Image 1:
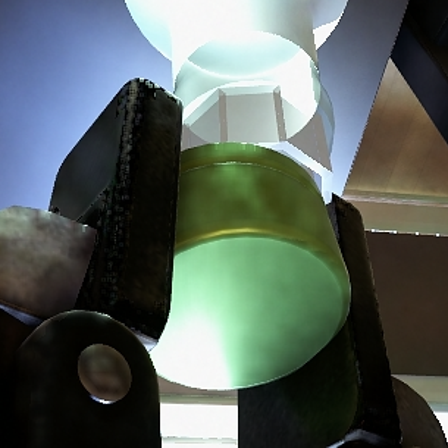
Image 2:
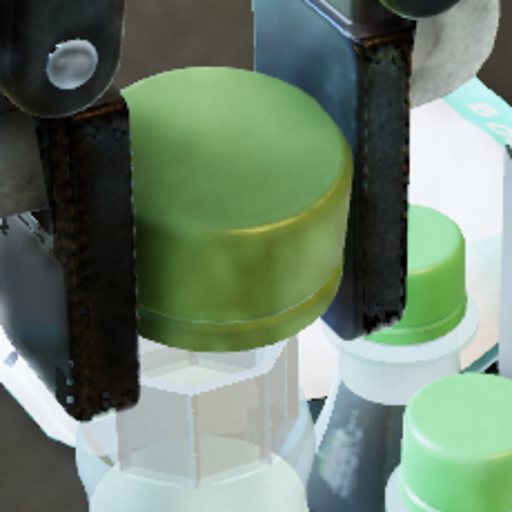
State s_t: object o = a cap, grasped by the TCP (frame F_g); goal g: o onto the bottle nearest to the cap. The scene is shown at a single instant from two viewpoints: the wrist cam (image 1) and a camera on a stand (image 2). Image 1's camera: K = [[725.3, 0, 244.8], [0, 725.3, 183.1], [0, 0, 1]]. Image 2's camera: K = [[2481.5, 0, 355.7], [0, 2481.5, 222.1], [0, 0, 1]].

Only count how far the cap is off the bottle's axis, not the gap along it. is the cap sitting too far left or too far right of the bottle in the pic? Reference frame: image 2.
too far right
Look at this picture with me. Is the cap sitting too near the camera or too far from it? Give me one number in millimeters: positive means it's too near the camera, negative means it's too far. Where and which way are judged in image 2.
-4.0 mm
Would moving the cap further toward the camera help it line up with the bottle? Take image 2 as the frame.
Yes
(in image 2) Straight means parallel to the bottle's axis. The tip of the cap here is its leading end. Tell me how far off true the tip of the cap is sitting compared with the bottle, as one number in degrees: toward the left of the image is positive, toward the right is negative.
5°
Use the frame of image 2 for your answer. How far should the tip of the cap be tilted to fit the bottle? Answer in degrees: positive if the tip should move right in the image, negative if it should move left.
+5°
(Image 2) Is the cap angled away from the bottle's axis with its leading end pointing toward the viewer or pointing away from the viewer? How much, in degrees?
7° away
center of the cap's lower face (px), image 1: [222, 228]
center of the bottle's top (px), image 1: [256, 200]
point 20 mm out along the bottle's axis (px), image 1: [265, 320]
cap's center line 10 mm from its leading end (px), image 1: [231, 281]
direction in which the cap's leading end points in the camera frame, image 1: [-0.12, -0.59, 0.80]
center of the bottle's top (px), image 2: [190, 328]
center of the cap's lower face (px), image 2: [211, 262]
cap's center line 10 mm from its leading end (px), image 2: [216, 190]
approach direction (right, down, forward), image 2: [0.00, 0.83, 0.56]
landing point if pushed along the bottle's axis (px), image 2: [212, 304]
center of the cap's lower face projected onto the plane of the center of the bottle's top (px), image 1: [221, 199]
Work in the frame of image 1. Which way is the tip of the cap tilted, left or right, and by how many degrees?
Left, 5 degrees
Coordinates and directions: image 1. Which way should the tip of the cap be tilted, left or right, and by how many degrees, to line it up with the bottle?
Right, 5 degrees
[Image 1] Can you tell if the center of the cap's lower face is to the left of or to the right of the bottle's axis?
left
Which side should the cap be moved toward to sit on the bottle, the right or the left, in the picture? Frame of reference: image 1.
right
